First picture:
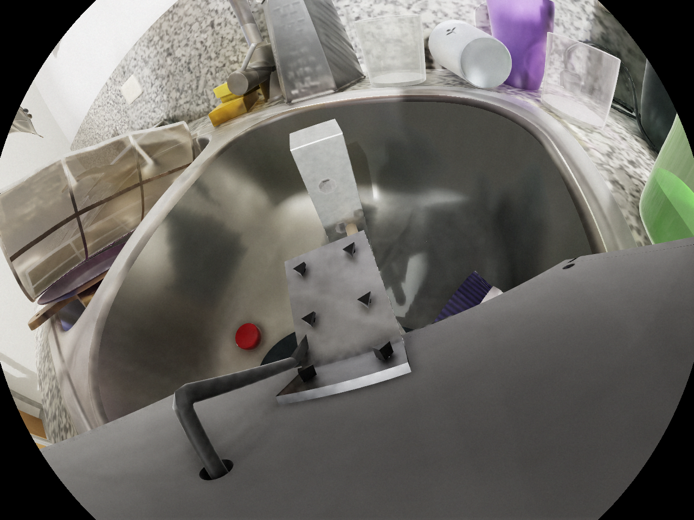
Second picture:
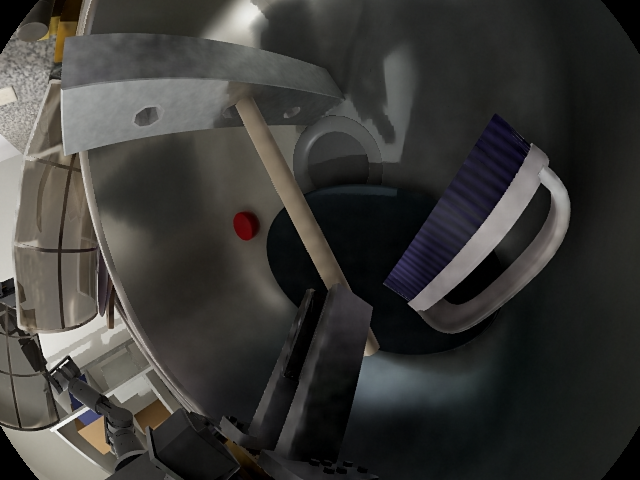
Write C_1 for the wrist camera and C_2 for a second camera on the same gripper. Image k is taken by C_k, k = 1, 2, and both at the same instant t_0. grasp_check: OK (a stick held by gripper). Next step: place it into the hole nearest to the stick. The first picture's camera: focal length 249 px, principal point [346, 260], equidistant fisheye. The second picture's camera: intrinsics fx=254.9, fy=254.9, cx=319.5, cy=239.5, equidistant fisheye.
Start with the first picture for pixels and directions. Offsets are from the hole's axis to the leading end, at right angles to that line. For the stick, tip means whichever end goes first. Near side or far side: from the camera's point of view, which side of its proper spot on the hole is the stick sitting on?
Far side
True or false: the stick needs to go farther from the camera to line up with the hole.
False
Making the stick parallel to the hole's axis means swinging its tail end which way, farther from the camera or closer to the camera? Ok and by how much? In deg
Farther, 0.5 deg
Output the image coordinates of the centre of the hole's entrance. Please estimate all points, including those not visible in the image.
[342, 228]
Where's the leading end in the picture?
[350, 227]
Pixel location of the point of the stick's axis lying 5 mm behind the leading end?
[352, 231]
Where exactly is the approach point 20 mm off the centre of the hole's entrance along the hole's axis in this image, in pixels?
[346, 243]
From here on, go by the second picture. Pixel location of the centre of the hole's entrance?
[233, 111]
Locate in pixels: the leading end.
[244, 103]
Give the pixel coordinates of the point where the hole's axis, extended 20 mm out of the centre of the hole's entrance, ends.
[247, 139]
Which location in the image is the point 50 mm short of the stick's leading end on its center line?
[284, 181]
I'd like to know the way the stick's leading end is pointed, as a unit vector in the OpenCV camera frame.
[-0.45, -0.89, -0.05]
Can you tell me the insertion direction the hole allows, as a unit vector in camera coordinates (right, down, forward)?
[-0.46, -0.89, -0.06]
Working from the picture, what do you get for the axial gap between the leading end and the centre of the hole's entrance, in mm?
0.9 mm
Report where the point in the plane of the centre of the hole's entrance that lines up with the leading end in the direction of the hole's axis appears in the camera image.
[244, 101]
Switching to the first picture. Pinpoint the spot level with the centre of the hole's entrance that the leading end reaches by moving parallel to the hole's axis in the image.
[350, 227]
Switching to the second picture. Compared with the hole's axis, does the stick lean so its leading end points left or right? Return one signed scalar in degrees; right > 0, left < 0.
0.2
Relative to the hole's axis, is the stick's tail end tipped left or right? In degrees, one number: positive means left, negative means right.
0.2
